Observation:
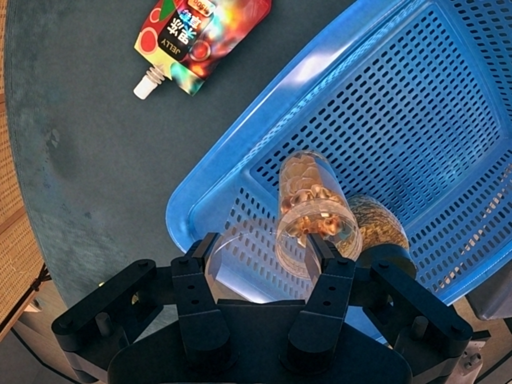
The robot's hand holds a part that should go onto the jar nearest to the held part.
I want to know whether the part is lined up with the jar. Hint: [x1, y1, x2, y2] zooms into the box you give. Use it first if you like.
[120, 84, 420, 384]
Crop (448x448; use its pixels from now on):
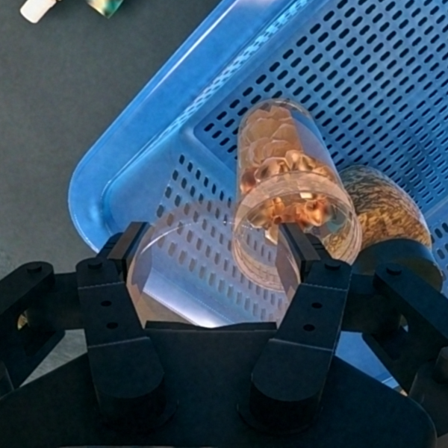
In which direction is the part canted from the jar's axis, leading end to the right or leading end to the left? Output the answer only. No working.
left
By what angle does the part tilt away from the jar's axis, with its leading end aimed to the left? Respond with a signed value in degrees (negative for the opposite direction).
5
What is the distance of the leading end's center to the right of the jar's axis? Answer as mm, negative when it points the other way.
-31.8
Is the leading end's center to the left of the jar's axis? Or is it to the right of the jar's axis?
left
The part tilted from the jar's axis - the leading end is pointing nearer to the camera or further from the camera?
further
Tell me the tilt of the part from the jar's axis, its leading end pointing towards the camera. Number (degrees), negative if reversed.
-14
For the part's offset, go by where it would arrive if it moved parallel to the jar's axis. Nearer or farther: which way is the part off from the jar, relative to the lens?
Nearer
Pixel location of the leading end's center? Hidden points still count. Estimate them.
(213, 274)
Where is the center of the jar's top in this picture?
(298, 247)
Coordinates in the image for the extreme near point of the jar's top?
(299, 190)
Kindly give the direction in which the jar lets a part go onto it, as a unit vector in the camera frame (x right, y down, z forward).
[0.09, -0.46, 0.88]
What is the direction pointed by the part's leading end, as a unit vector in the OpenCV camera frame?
[0.03, -0.22, 0.97]
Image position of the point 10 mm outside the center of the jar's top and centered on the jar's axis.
(300, 263)
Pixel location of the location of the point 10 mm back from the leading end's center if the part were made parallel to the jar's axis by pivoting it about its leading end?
(211, 296)
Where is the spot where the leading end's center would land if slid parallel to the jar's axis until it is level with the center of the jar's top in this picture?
(218, 227)
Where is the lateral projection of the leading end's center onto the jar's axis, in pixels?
(305, 295)
